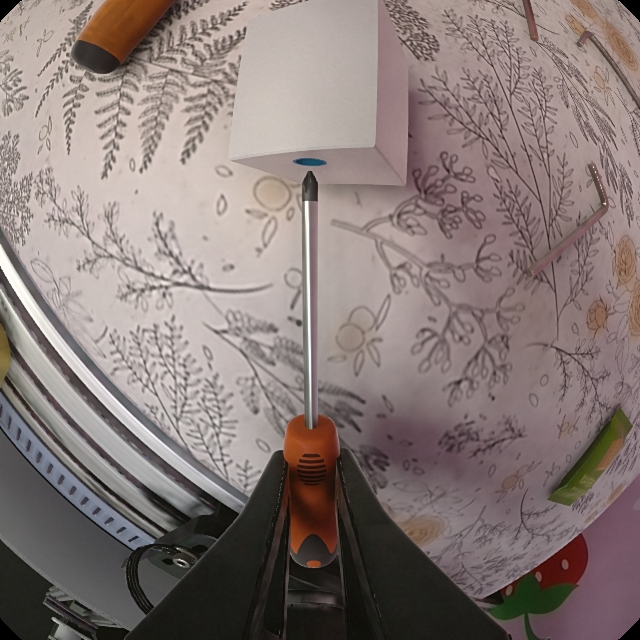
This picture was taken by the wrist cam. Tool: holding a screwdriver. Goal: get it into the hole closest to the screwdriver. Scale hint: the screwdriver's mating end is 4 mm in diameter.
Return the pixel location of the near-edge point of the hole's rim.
(309, 158)

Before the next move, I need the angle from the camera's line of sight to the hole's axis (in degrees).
76

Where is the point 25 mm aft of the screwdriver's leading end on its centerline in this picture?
(309, 271)

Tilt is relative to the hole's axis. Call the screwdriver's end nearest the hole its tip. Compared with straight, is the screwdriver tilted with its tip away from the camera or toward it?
It's tilted with its tip toward the camera.

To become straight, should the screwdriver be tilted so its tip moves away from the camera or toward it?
It should be tilted so its tip moves away from the camera.

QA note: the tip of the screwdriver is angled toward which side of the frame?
Left

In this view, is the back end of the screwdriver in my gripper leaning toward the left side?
No

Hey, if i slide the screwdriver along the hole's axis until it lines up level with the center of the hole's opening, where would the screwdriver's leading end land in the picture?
(310, 165)

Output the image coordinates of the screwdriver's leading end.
(310, 171)

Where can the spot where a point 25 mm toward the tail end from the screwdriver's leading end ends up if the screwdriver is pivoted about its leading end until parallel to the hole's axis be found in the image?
(304, 271)

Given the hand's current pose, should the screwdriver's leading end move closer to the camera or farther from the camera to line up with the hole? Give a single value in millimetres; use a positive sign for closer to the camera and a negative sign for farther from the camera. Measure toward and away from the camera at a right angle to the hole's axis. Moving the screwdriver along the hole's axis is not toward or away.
+3.3

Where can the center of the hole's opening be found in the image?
(309, 162)

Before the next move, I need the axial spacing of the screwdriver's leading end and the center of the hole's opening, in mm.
1.5
